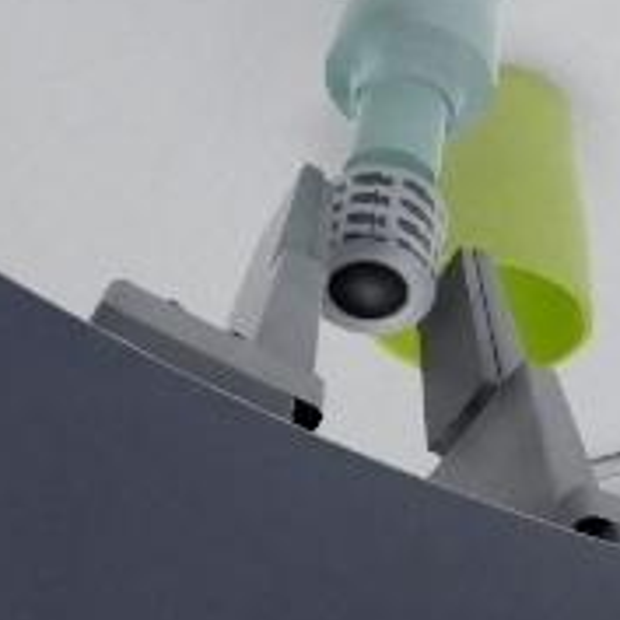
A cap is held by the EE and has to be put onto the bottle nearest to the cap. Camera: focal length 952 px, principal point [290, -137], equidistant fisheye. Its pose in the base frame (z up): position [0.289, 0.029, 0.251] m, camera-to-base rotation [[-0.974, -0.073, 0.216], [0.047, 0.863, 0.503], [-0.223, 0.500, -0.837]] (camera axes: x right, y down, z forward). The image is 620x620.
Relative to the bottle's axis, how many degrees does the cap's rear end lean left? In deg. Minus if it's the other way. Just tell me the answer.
-1
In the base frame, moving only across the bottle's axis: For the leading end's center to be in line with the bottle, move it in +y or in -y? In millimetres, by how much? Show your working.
Move right ≈ 0.2 mm, along [-0.99, 0.11, 0.00]
Move away from the camera ≈ -3.4 mm, along [0.11, 0.99, 0.00]
y: 0.2 × 0.11 + -3.4 × 0.99 = -3.3 mm
=> 3.3 mm -y
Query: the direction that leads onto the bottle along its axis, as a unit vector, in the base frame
[0.00, 0.00, -1.00]
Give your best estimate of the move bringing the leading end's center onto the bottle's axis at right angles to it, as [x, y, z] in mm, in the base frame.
[-0.6, -3.4, 0.0]
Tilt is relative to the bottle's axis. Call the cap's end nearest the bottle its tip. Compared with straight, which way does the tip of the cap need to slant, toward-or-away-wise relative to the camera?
Toward the camera
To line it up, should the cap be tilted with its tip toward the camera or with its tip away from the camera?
Tilt it 14° with its tip toward the camera.
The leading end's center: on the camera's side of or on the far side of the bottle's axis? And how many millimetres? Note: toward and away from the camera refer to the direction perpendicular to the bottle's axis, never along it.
3.4 mm to the far side
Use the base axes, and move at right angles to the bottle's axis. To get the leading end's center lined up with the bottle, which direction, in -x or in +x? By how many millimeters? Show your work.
Move right ≈ 0.2 mm, along [-0.99, 0.11, 0.00]
Move away from the camera ≈ -3.4 mm, along [0.11, 0.99, 0.00]
x: 0.2 × -0.99 + -3.4 × 0.11 = -0.6 mm
=> 0.6 mm -x
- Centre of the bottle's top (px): [389, 180]
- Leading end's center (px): [380, 218]
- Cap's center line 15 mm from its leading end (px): [373, 263]
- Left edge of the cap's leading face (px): [316, 206]
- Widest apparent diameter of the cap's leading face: 131 px
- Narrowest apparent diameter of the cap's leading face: 102 px
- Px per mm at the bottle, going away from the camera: 3.0
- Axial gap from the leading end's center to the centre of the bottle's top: 7.9 mm
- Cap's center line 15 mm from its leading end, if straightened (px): [368, 275]
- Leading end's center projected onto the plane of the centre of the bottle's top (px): [386, 189]
